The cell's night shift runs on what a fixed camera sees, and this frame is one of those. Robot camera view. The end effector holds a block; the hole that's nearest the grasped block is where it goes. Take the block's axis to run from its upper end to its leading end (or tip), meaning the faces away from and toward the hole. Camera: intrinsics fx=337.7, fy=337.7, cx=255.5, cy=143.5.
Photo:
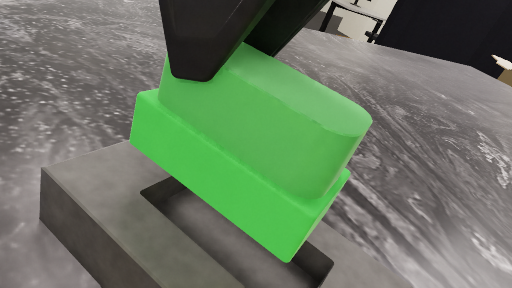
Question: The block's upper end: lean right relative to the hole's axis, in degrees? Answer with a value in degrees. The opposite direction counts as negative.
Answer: 0

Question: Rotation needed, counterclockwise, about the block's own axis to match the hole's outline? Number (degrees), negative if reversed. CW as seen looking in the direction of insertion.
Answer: -2

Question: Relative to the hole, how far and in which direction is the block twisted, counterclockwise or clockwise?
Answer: It's twisted 2° counterclockwise.

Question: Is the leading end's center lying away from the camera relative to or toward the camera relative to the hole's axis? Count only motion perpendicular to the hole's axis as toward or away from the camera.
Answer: away

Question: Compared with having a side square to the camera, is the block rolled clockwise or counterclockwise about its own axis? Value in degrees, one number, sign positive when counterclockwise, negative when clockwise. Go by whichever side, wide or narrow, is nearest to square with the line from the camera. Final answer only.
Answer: -23

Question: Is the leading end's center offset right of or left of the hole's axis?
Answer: left

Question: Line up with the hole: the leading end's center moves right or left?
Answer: right

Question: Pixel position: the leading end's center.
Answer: (229, 177)

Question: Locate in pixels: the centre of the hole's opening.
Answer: (238, 228)

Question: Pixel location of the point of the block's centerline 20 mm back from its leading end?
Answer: (249, 128)

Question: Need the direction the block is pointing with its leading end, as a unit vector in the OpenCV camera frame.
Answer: [-0.34, 0.80, 0.49]

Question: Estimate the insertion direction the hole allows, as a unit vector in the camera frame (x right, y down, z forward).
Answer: [-0.34, 0.80, 0.50]

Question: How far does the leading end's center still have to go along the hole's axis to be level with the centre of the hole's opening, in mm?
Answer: 16.5 mm

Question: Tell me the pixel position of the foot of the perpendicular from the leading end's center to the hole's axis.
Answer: (254, 193)

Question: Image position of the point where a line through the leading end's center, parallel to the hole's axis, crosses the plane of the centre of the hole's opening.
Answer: (215, 212)

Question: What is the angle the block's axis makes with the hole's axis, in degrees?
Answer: 0°
